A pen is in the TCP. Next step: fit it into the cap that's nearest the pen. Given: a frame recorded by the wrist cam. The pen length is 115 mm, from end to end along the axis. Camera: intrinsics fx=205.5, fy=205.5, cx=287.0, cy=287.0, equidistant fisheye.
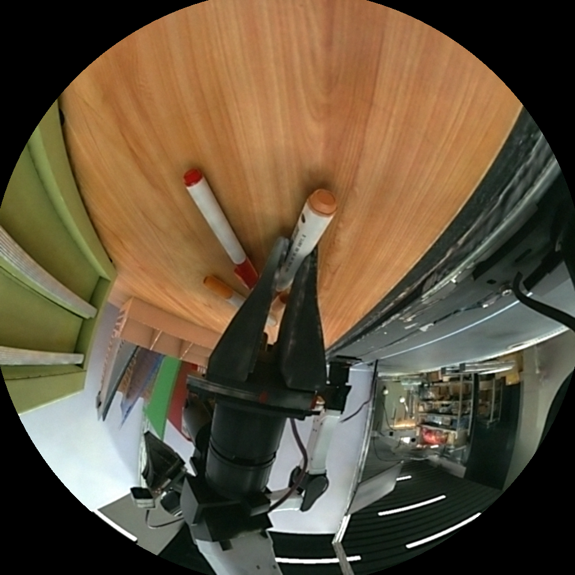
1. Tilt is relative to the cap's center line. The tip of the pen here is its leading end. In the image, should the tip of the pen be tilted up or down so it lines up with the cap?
down
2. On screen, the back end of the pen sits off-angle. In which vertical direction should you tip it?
Up
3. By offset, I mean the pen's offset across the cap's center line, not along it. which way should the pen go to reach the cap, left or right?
right
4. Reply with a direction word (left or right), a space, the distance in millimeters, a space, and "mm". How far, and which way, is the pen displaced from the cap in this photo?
left 9.6 mm
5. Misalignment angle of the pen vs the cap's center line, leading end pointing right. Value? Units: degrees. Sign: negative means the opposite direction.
+7
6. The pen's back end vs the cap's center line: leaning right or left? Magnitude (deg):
left, 7 deg
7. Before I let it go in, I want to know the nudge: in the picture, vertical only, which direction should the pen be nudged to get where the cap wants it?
Down
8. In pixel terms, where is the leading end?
[277, 291]
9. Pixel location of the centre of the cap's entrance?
[285, 297]
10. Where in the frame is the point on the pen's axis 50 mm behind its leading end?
[289, 267]
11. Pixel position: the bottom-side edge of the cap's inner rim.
[285, 303]
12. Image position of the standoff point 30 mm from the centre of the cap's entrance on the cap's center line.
[296, 285]
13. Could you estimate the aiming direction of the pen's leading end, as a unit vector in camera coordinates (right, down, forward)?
[-0.20, 0.33, 0.92]
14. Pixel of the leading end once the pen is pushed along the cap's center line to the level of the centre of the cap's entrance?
[275, 294]
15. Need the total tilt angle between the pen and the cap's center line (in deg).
7 deg
